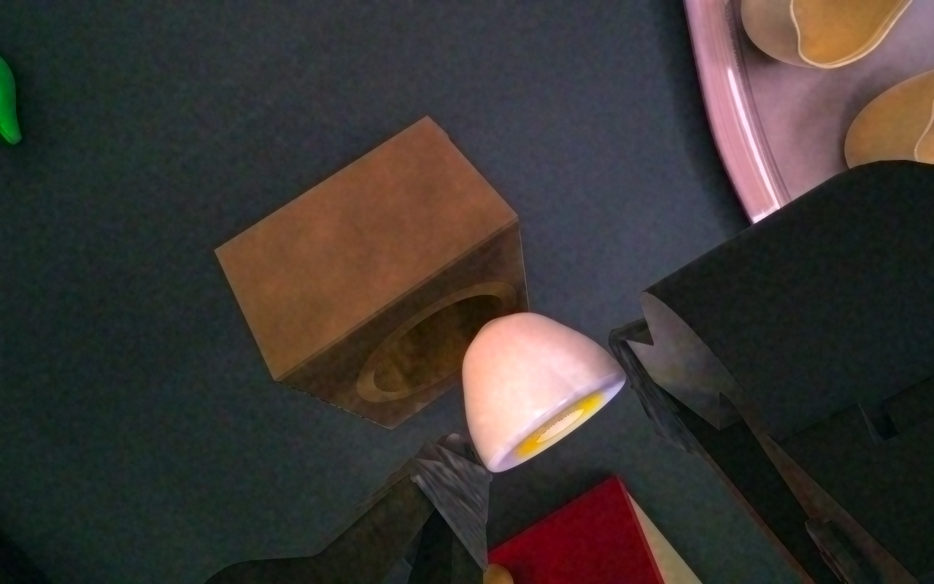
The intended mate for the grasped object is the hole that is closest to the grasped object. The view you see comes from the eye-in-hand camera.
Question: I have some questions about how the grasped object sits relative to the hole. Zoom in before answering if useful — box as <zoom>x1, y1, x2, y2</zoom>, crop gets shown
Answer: <zoom>250, 140, 630, 520</zoom>
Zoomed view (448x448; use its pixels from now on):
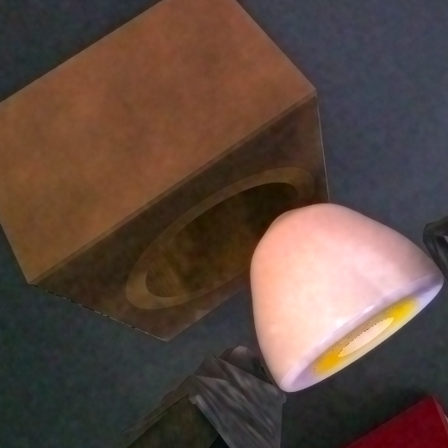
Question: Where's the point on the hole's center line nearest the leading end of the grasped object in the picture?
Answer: [232, 253]
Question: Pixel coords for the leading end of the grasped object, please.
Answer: [281, 217]
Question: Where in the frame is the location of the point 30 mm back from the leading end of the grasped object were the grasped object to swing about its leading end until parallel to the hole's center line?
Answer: [365, 329]
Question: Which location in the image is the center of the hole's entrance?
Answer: [225, 242]
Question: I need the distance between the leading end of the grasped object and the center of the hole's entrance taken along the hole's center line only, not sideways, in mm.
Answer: 3.0 mm
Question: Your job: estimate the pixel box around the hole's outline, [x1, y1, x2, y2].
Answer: [146, 182, 298, 297]
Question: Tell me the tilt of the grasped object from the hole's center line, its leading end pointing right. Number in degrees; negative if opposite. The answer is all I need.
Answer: 2
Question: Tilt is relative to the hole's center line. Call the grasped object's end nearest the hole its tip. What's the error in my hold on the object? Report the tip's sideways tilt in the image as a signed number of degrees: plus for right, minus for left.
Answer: 2°
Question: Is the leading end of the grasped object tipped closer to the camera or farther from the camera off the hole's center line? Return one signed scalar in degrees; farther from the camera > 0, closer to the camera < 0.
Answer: 2
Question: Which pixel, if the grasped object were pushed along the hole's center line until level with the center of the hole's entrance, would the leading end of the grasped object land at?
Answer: [273, 207]
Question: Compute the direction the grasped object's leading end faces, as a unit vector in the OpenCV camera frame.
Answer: [-0.51, -0.73, 0.46]
